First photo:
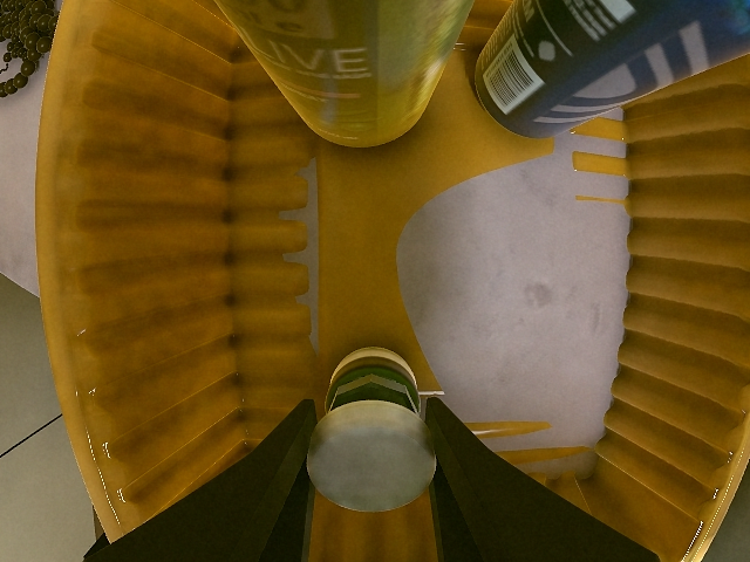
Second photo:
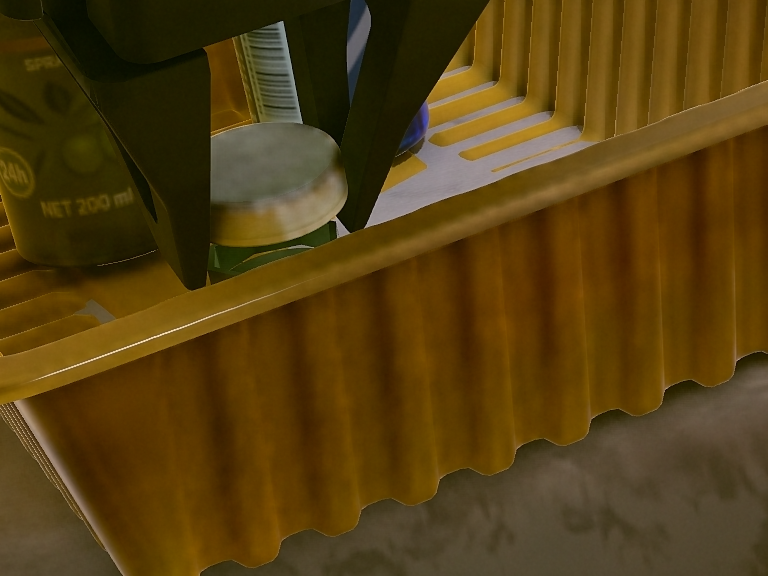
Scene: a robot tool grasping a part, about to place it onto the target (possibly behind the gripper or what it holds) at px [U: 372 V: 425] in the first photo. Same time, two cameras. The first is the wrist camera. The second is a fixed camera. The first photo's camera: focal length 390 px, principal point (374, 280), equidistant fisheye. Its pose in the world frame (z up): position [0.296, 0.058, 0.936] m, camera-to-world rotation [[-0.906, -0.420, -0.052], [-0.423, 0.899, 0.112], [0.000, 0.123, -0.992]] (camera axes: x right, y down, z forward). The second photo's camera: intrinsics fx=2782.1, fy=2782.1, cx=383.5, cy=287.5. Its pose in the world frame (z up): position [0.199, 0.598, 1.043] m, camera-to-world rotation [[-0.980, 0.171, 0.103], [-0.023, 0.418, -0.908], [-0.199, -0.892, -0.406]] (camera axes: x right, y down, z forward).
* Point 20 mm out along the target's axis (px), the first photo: (372, 464)

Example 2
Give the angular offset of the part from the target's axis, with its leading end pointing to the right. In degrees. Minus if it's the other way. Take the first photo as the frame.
0

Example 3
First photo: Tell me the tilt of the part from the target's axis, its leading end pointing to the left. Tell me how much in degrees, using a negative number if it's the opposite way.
0
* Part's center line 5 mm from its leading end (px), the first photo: (371, 462)
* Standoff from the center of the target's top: 9.7 mm
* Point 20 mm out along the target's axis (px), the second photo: (249, 149)

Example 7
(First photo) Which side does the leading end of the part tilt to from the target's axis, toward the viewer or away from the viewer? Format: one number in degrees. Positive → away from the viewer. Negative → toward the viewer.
-9

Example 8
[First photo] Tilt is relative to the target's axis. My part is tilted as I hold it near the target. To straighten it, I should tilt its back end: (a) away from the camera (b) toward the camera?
b
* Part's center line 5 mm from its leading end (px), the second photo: (260, 180)
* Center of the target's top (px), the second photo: (271, 244)
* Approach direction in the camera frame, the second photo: [0.20, 0.89, 0.41]
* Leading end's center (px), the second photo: (264, 202)
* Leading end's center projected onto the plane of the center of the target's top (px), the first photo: (371, 432)
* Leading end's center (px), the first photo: (371, 449)
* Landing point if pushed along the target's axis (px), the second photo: (275, 248)
